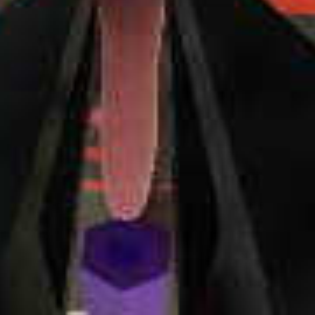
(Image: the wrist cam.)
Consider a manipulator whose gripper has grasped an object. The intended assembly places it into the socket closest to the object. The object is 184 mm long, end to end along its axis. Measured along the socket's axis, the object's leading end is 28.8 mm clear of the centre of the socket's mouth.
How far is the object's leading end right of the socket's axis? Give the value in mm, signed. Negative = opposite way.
0

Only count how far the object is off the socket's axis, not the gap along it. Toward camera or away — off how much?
4 mm toward the camera.

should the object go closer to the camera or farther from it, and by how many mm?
farther from the camera, 4 mm

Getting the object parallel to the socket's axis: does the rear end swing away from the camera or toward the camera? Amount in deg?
away, 5°
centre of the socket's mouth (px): (126, 251)
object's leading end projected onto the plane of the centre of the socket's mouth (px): (126, 261)
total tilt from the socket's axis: 5°
